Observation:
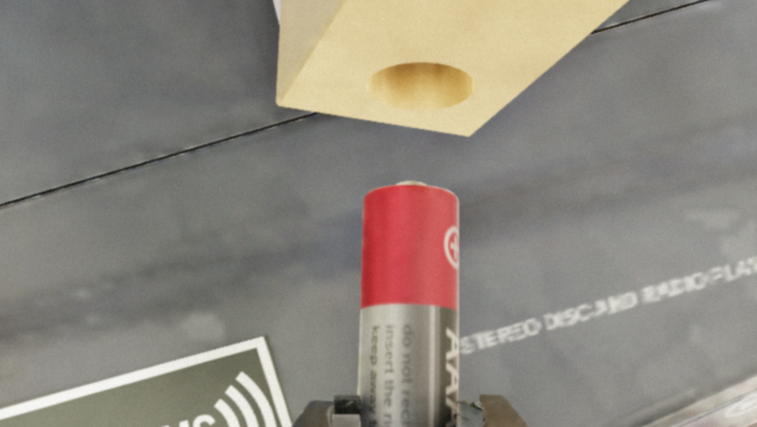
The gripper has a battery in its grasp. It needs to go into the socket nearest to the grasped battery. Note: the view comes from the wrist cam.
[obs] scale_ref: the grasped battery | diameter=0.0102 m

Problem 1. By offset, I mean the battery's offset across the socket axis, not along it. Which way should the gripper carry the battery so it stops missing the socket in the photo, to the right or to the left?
It should carry it to the right.
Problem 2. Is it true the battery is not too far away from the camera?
Yes
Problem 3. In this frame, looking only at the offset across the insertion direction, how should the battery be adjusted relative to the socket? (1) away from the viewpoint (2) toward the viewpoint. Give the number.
1
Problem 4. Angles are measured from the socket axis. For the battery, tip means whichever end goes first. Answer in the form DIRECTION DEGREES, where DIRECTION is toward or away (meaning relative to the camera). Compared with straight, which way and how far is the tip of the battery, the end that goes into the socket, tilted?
toward 4
